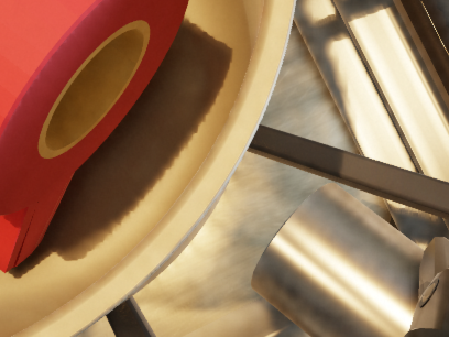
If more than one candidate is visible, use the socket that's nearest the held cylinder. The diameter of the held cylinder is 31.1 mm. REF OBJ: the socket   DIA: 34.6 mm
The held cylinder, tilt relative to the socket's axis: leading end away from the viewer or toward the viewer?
Away
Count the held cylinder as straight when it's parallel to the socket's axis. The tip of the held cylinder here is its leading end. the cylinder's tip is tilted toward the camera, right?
no
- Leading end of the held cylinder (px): [294, 236]
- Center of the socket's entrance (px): [96, 90]
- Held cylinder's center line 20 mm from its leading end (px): [361, 289]
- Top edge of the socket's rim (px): [141, 31]
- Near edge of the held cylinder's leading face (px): [281, 225]
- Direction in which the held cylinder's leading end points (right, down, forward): [-0.77, -0.59, 0.24]
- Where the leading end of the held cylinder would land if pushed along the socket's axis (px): [98, 89]
